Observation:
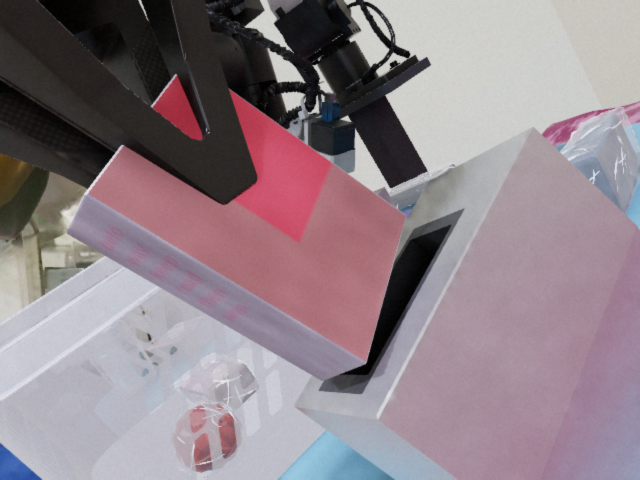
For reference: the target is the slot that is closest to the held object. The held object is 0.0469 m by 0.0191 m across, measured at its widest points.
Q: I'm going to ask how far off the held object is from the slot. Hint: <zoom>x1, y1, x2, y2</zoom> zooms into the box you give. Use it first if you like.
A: <zoom>110, 120, 470, 480</zoom>
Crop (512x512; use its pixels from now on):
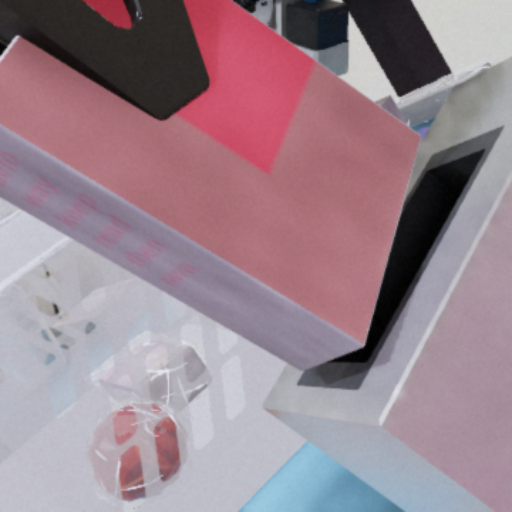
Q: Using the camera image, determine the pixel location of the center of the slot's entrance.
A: [400, 254]
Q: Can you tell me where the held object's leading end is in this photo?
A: [365, 248]
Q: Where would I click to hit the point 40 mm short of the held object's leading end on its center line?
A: [184, 132]
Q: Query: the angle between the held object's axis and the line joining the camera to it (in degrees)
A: 67°
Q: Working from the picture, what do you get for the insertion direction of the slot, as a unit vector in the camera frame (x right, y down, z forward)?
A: [0.76, 0.62, 0.20]
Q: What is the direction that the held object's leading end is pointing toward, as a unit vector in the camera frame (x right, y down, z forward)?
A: [0.80, 0.53, 0.28]
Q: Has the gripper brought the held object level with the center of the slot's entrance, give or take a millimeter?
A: No
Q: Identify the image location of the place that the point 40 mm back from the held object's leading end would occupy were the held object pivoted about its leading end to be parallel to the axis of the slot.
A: [196, 113]
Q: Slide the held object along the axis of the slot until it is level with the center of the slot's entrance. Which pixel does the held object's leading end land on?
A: [400, 277]
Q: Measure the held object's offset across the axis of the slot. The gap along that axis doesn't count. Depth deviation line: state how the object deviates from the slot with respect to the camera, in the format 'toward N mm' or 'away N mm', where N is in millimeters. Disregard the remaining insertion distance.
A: toward 7.4 mm
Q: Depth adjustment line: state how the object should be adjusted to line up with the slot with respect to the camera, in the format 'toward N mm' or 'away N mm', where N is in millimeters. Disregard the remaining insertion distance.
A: away 7.4 mm
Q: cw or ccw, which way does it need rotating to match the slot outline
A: cw
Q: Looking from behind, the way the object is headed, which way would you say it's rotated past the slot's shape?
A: Counterclockwise.
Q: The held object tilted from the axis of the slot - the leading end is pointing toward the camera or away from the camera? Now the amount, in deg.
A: Away, 5°
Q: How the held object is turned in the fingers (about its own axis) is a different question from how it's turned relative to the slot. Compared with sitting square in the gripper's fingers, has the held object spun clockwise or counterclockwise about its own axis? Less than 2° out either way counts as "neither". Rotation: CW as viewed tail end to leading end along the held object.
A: neither
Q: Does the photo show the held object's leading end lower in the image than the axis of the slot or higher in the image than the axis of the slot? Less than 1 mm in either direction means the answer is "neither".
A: Lower
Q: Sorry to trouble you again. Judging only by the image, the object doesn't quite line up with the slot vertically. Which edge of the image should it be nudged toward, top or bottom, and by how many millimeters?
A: Top, 3.4 mm
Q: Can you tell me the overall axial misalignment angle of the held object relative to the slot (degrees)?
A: 7°
